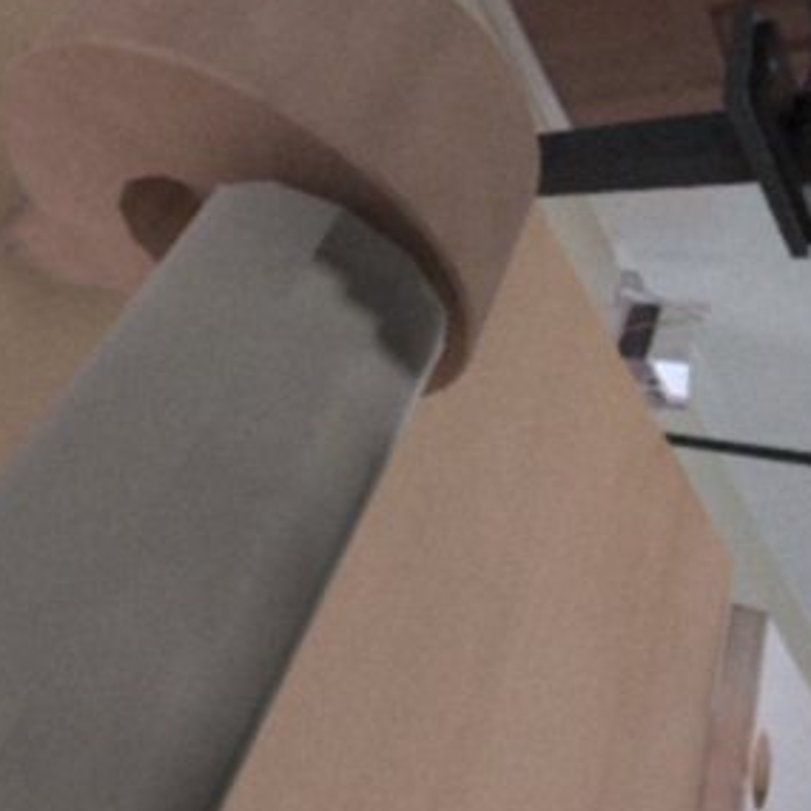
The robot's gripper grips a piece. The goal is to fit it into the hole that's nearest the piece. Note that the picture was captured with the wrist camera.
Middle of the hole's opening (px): (213, 255)
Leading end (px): (318, 277)
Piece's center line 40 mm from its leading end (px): (53, 694)
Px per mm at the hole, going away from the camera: 3.5
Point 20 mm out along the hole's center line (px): (121, 395)
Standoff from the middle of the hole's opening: 4 mm
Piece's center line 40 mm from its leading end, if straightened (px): (77, 711)
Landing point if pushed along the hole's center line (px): (335, 246)

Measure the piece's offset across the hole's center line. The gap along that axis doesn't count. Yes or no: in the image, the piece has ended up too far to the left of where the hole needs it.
No

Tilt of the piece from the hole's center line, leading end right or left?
Right

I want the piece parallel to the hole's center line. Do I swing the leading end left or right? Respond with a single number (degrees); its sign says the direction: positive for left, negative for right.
3

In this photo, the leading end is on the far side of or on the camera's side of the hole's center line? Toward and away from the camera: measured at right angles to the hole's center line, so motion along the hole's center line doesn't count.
Camera's side
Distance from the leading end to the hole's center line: 20 mm
